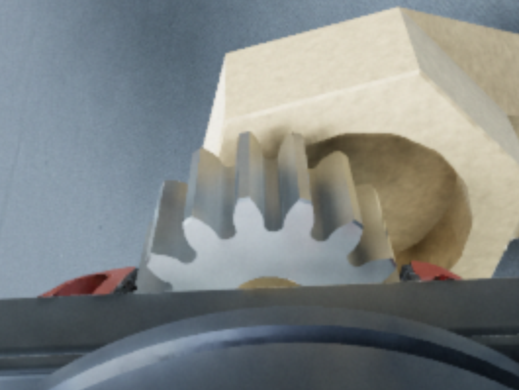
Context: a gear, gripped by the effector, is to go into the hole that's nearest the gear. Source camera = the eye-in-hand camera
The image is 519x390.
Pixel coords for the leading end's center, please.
[267, 239]
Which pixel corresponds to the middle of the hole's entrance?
[358, 229]
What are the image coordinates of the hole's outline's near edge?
[351, 132]
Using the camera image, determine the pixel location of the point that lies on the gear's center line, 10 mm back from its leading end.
[268, 268]
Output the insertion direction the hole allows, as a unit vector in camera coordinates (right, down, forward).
[-0.04, -0.60, 0.80]
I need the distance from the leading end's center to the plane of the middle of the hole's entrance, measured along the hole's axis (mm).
7.9 mm
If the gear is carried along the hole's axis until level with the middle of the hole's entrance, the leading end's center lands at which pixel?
[266, 212]
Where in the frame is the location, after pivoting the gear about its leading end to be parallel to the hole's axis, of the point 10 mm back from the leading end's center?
[268, 275]
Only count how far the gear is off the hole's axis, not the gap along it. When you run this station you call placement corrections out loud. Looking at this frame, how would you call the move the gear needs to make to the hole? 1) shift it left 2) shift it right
2
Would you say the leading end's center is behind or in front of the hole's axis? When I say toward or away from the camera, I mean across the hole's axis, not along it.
in front
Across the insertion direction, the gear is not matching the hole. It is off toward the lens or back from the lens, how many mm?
Toward the lens, 6.3 mm.
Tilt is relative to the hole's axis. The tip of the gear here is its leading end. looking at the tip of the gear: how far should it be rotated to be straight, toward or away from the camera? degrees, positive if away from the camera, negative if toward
-9°
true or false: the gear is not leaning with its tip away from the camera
false
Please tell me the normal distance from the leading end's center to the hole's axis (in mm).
18.1 mm
